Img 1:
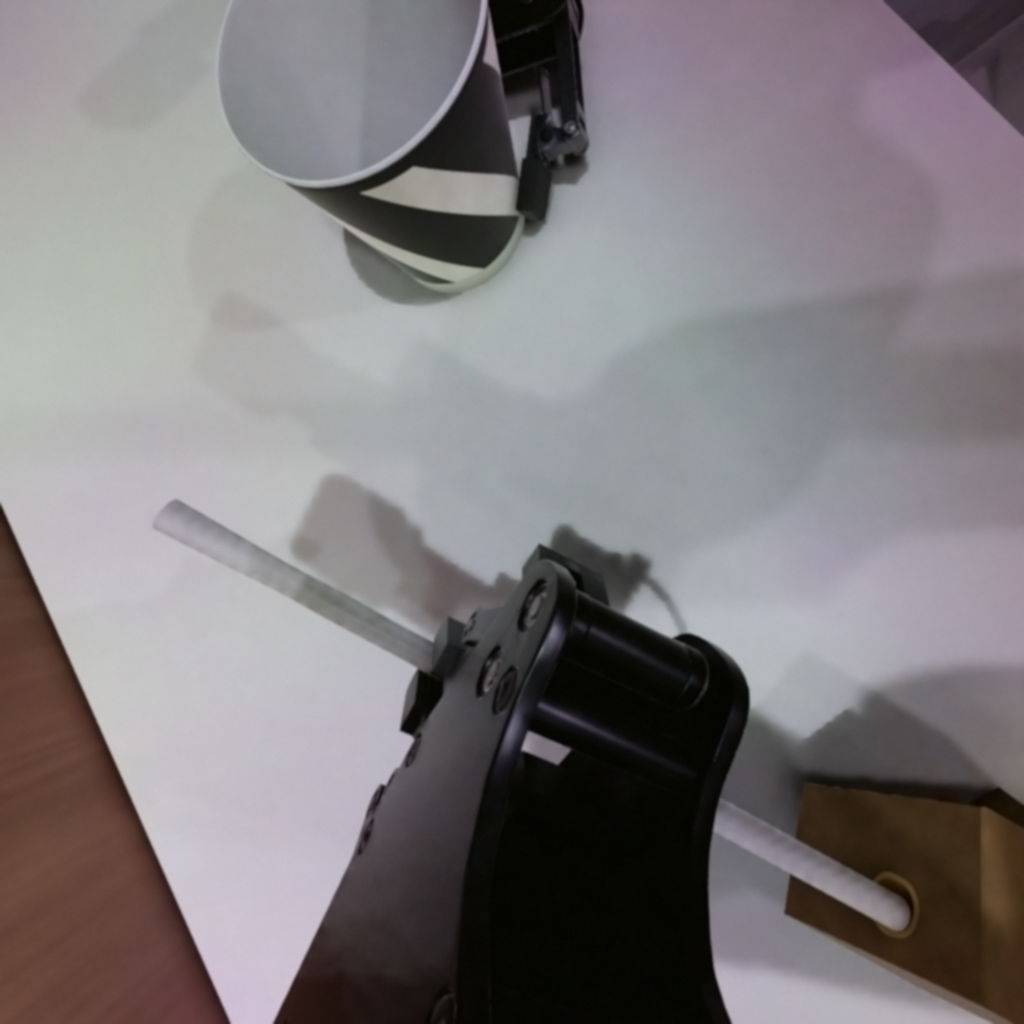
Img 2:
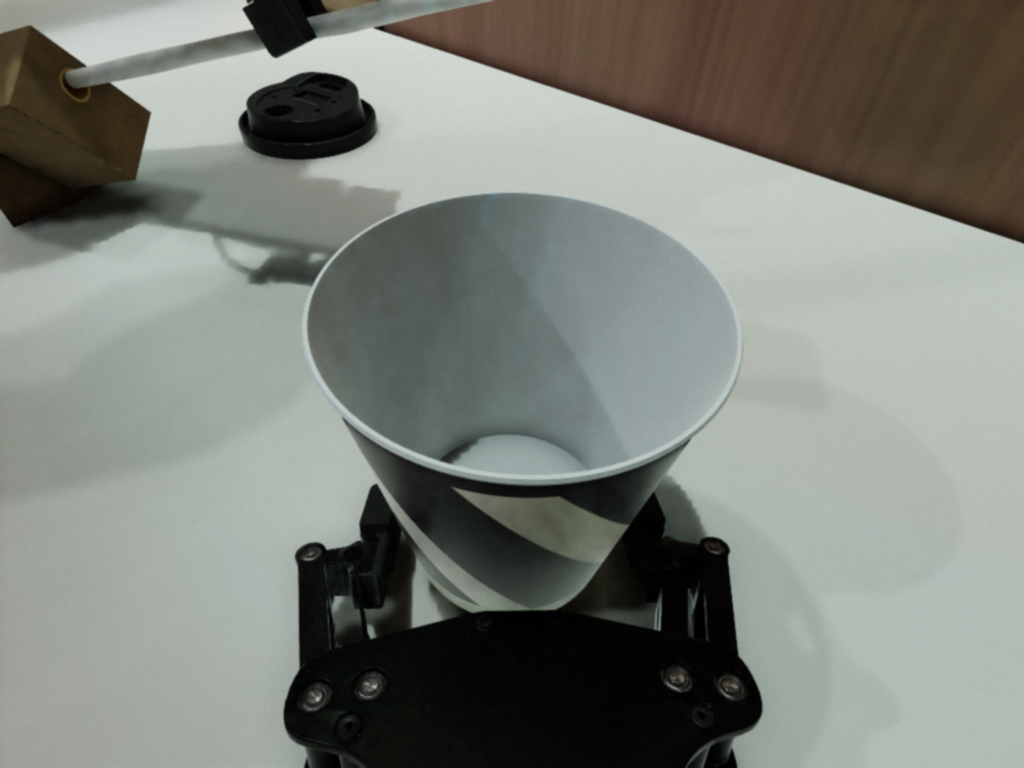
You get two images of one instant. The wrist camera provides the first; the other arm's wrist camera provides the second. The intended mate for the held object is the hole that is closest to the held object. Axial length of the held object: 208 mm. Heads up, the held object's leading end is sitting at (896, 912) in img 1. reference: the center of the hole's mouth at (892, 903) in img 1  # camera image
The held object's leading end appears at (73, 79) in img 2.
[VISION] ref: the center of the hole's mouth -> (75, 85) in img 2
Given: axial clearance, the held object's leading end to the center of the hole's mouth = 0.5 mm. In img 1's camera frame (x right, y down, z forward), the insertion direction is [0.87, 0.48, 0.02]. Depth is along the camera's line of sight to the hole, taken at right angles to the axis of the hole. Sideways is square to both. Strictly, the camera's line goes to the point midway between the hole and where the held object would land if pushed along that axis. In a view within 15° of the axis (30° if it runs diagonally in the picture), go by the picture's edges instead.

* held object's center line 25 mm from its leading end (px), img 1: (809, 865)
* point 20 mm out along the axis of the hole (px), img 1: (824, 866)
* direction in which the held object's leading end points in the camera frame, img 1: [0.88, 0.48, 0.01]
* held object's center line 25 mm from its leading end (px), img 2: (112, 70)
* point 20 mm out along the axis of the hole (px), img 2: (106, 78)
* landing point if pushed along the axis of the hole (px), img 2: (73, 79)
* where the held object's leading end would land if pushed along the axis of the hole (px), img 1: (897, 913)
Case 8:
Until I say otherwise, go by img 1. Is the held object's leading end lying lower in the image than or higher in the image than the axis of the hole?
lower
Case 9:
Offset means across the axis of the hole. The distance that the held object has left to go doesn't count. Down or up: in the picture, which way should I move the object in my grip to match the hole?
up
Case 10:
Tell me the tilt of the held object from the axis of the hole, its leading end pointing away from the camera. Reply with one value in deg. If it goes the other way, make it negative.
-0.4
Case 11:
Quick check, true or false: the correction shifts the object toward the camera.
False
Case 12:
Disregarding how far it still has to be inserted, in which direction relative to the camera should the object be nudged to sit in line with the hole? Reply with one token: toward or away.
away
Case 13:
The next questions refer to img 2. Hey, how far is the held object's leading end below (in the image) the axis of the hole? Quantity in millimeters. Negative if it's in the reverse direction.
-2
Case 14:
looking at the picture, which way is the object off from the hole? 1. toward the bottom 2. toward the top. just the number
2
